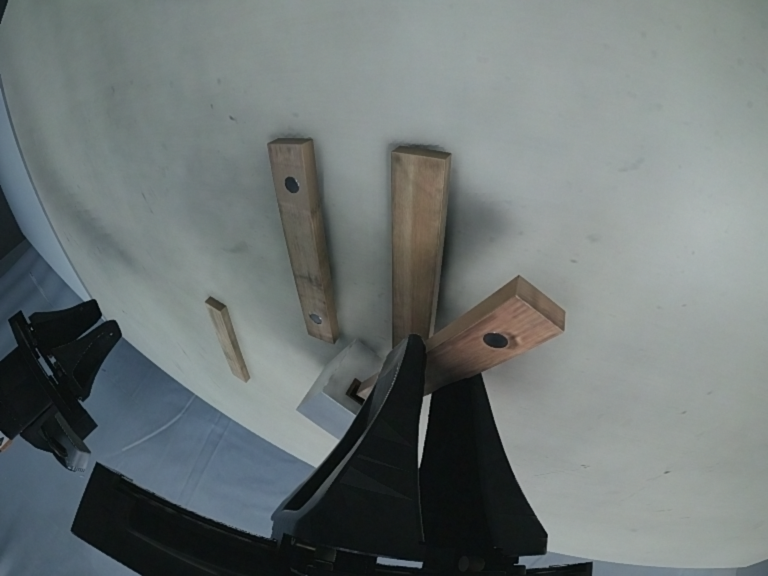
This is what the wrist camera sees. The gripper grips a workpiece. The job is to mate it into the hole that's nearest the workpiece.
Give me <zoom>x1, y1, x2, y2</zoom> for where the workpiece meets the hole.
<zoom>320, 350, 420, 450</zoom>
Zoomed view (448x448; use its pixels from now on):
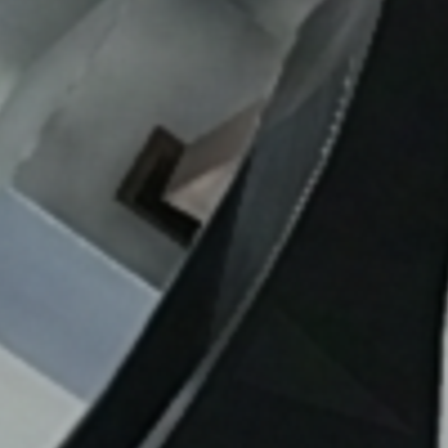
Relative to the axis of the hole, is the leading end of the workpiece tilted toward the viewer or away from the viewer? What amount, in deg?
5.3 deg away
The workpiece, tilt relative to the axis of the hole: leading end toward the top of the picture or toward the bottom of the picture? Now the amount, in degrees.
0.0 deg
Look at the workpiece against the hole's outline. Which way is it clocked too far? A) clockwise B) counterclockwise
B
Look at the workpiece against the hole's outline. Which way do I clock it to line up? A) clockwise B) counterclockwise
A
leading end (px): (242, 210)
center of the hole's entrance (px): (219, 220)
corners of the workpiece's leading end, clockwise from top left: (187, 143), (321, 220), (297, 275), (160, 198)
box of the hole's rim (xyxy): [132, 141, 303, 298]
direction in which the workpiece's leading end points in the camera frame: [-0.40, 0.46, 0.79]
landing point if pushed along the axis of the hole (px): (220, 221)
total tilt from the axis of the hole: 5.3 deg
